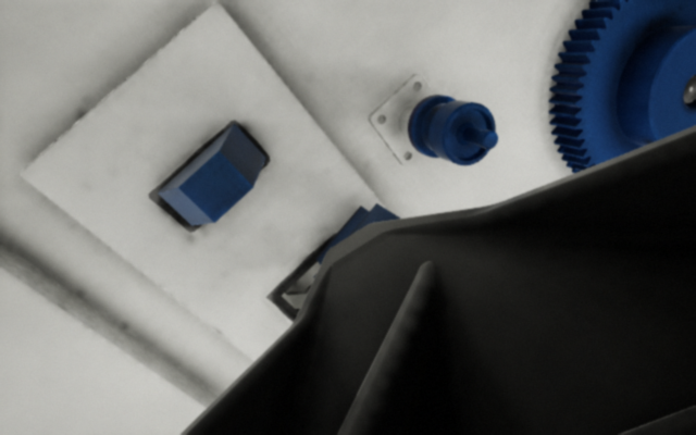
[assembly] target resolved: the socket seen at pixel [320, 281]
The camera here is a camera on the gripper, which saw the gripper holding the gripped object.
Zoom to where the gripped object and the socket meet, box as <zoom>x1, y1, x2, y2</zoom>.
<zoom>210, 120, 460, 370</zoom>
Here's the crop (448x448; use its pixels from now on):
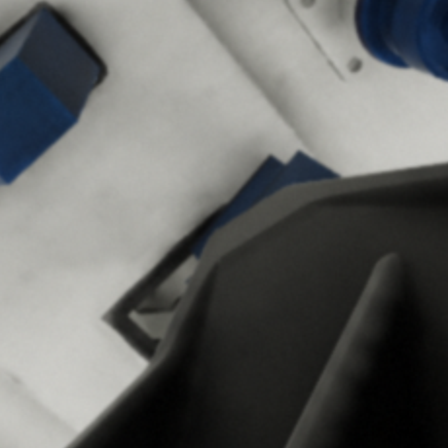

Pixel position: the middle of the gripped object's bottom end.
x=251, y=218

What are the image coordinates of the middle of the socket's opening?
x=197, y=290

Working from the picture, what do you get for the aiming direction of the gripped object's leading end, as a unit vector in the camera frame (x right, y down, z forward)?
[-0.27, -0.23, 0.93]

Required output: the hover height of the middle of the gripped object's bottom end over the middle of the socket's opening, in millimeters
2.8

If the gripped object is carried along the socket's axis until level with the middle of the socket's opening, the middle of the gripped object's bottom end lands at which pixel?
x=243, y=211

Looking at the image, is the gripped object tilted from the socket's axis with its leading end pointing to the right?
yes

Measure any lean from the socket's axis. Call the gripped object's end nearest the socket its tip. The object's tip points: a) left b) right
b

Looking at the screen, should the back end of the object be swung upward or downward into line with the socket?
downward

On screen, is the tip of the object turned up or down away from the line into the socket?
down

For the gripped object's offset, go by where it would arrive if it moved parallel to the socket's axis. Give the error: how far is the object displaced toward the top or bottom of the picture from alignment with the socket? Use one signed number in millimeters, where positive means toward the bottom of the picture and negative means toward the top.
-10.7 mm

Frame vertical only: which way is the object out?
Toward the top
